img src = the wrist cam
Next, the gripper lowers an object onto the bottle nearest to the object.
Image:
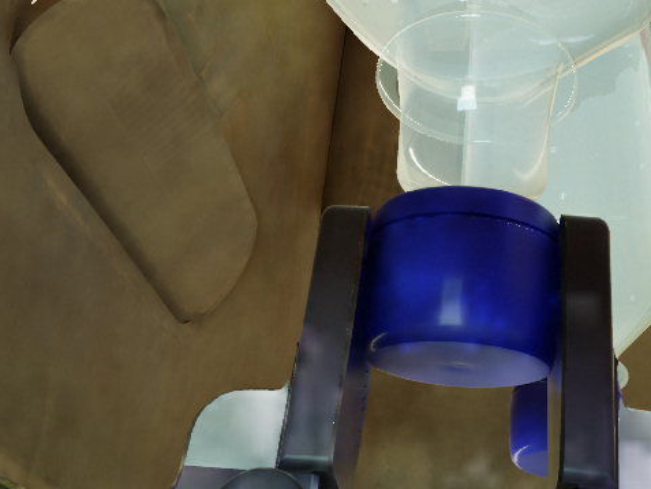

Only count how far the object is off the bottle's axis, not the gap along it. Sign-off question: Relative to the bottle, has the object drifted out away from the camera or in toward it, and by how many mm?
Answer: Out away from the camera, 6 mm
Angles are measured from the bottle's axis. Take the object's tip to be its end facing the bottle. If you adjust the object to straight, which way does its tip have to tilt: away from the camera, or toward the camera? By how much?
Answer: Away from the camera, 8.2 degrees
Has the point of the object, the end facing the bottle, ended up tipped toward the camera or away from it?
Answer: Toward the camera
